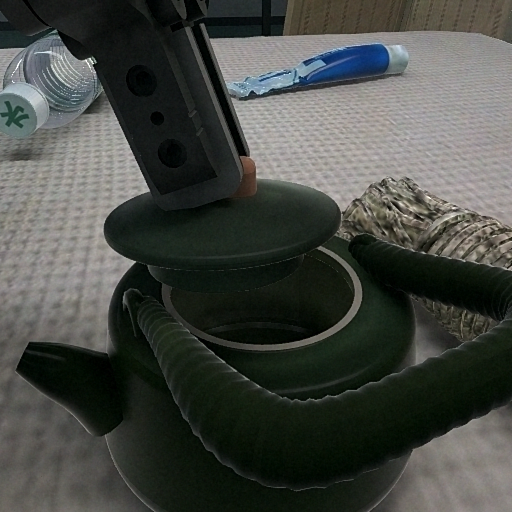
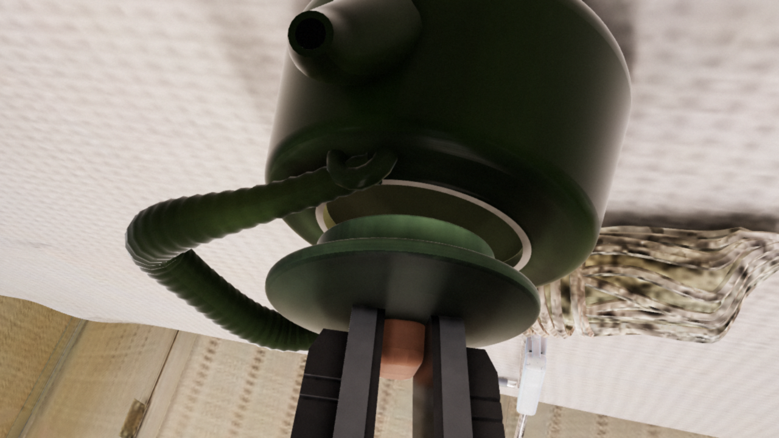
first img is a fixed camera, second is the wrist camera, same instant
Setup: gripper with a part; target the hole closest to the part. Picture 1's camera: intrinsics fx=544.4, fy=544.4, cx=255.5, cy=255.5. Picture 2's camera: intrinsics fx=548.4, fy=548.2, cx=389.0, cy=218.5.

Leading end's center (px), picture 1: (226, 257)
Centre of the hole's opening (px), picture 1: (261, 283)
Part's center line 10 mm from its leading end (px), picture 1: (223, 222)
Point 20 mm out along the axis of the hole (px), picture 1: (262, 221)
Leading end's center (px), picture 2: (404, 258)
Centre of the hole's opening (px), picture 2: (420, 239)
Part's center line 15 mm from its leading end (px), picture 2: (399, 318)
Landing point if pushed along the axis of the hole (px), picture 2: (413, 220)
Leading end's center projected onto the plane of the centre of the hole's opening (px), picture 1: (226, 288)

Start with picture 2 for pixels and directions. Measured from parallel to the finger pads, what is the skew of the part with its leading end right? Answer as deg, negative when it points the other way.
-0.4

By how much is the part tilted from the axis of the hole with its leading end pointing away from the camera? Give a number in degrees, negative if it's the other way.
2.9

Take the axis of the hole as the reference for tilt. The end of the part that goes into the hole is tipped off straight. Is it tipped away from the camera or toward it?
away

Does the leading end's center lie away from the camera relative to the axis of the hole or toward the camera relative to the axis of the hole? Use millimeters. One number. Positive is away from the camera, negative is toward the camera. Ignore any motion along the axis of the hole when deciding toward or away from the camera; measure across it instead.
-9.8

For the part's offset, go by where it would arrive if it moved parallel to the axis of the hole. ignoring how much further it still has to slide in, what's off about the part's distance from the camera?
it's too close

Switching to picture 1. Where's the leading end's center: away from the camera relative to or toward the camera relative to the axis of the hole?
Toward

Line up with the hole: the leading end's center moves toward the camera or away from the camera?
Away
